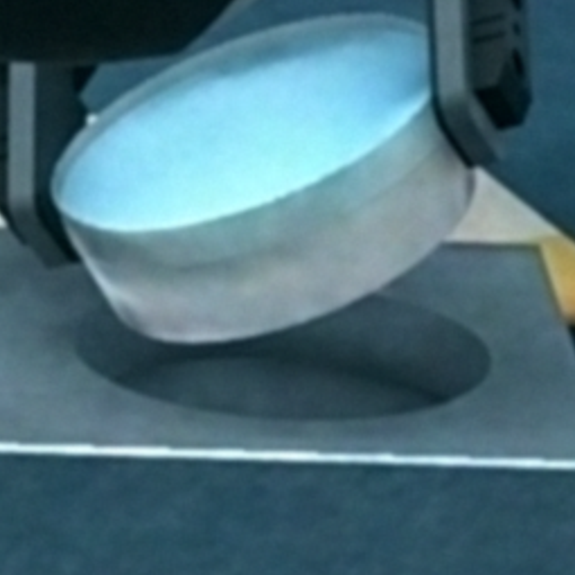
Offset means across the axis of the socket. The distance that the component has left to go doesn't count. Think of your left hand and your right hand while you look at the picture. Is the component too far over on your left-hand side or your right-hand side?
It's too far over on the right-hand side.

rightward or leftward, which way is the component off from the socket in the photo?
rightward

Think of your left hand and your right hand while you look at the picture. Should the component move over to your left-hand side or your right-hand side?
It should move over to the left-hand side.

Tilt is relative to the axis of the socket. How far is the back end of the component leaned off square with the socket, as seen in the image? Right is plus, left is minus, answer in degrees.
-22.8°

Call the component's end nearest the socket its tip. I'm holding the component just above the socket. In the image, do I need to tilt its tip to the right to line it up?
No

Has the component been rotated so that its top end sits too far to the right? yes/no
no

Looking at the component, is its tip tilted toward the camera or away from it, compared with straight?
away
